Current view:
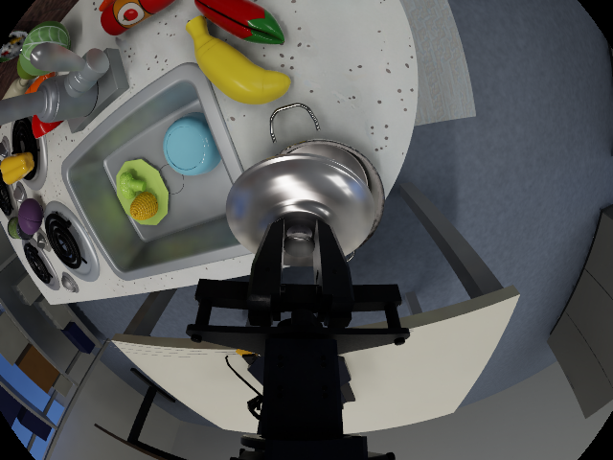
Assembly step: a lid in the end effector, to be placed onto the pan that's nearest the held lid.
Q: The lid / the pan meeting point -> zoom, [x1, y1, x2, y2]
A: [180, 80, 430, 330]
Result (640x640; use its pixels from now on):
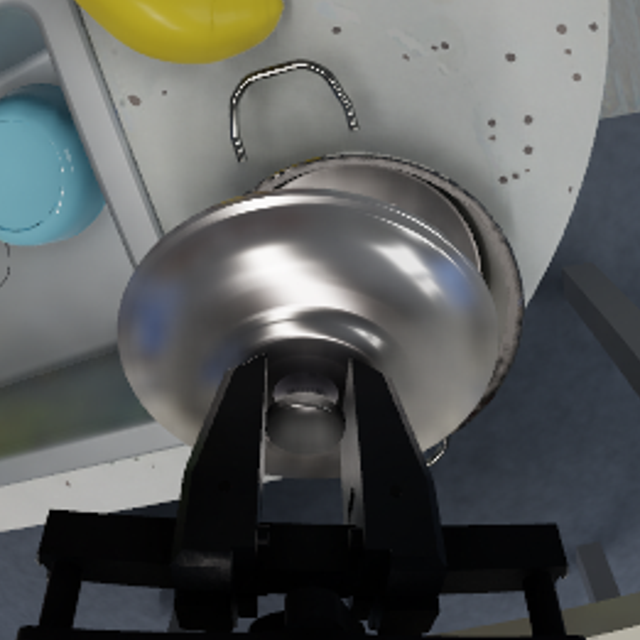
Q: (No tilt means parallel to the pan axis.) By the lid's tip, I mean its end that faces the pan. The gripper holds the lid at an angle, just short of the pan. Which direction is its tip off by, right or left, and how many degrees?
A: Left, 4 degrees
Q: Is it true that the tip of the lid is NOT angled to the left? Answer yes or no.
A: no
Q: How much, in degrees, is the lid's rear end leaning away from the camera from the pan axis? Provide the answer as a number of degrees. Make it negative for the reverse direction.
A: 16
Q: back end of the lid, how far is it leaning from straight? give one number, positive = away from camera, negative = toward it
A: +16°
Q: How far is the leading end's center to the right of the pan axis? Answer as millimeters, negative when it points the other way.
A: -13
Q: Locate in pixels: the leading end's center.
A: [307, 359]
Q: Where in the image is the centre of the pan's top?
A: [356, 324]
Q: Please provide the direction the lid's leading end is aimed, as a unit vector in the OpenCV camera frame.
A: [0.00, -0.71, 0.71]
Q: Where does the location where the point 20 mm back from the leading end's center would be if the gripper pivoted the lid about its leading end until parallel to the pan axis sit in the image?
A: [300, 398]
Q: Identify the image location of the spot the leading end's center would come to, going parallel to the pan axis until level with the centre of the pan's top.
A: [313, 323]
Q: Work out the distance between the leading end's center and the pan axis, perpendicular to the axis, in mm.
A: 13 mm
